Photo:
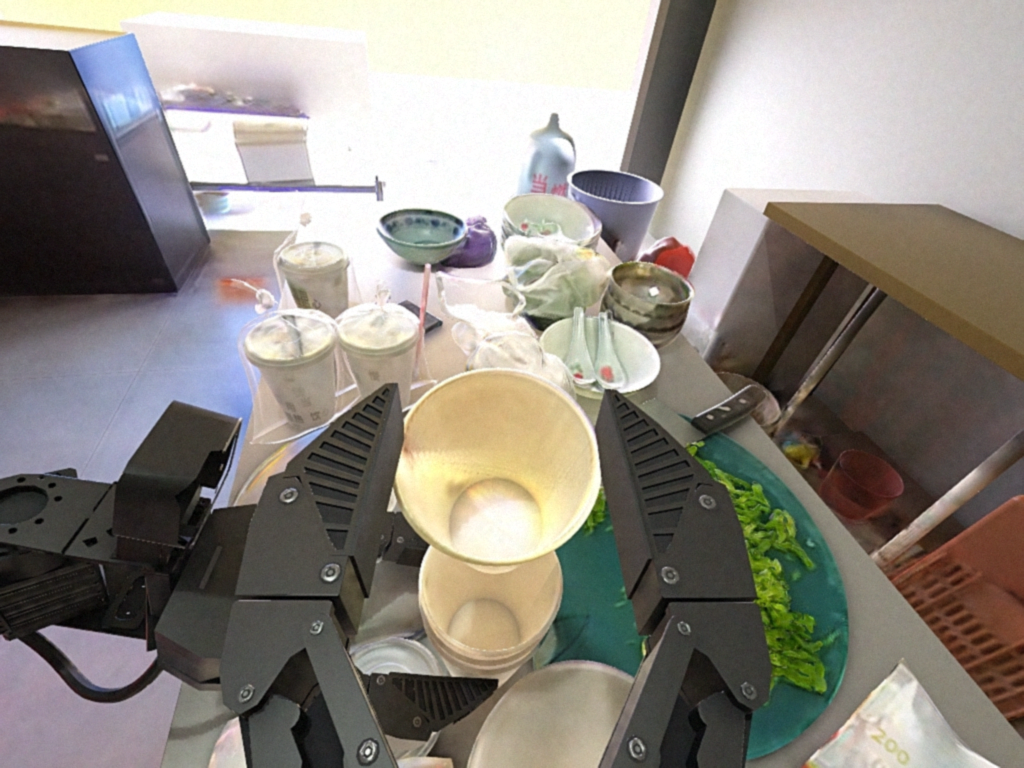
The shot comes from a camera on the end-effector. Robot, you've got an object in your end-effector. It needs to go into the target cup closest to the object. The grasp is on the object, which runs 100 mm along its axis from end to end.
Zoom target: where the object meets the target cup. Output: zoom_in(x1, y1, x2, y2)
zoom_in(310, 230, 820, 740)
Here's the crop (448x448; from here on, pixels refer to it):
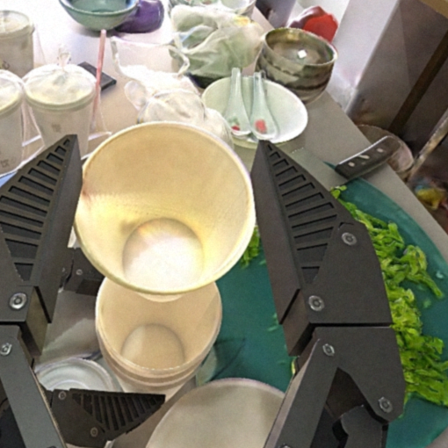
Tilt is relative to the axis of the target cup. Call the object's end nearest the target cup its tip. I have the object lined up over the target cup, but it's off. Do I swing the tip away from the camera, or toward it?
Toward the camera.
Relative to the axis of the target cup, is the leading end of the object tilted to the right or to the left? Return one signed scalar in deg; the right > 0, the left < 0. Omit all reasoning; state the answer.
1.5
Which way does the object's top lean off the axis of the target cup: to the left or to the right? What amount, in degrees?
1.5° left
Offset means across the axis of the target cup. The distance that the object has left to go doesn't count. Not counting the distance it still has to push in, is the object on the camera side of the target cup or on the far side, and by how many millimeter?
On the far side, 21.2 mm.
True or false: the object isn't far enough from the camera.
False
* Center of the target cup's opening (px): (159, 303)
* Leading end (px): (162, 258)
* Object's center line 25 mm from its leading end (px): (163, 247)
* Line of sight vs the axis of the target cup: 25.1°
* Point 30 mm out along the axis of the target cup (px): (163, 279)
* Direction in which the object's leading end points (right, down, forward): [-0.04, 0.53, 0.85]
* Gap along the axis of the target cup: 0.0168 m
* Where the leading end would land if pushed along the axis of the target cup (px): (160, 272)
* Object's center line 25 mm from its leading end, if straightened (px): (165, 236)
